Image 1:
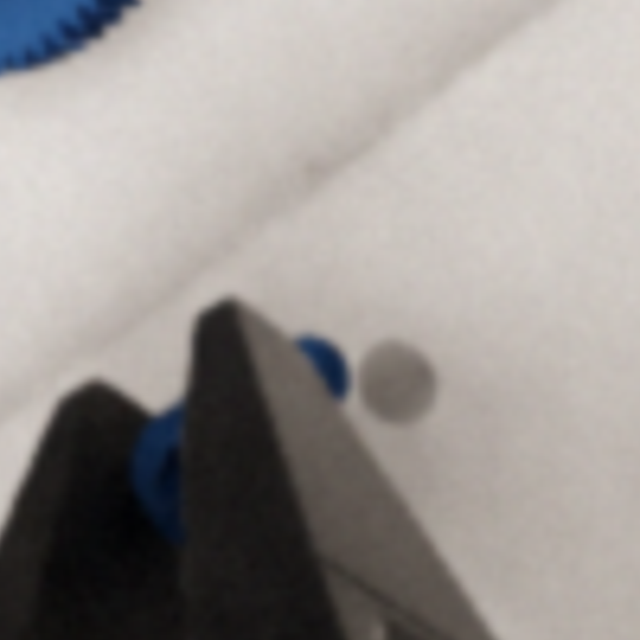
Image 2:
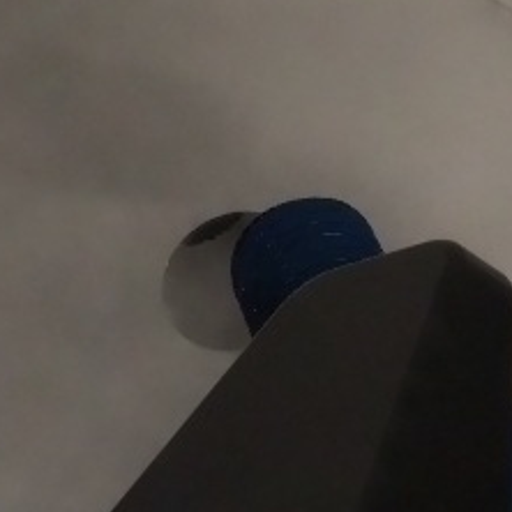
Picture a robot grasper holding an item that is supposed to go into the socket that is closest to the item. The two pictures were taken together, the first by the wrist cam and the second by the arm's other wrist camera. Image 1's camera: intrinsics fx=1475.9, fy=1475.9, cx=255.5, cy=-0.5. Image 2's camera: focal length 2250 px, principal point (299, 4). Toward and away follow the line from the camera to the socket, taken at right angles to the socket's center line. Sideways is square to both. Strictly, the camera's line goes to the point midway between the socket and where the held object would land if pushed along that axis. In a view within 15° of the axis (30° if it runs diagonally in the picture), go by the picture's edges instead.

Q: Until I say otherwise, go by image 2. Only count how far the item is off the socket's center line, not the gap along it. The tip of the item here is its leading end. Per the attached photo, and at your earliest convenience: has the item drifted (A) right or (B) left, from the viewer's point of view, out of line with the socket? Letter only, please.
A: A

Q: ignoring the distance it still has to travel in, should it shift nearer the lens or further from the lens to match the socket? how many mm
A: further from the lens, 4.9 mm

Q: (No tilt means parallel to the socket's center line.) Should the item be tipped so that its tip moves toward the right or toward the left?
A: Its tip should move toward the left.

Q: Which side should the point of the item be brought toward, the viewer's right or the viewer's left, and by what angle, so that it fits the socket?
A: The viewer's left, 3.1°
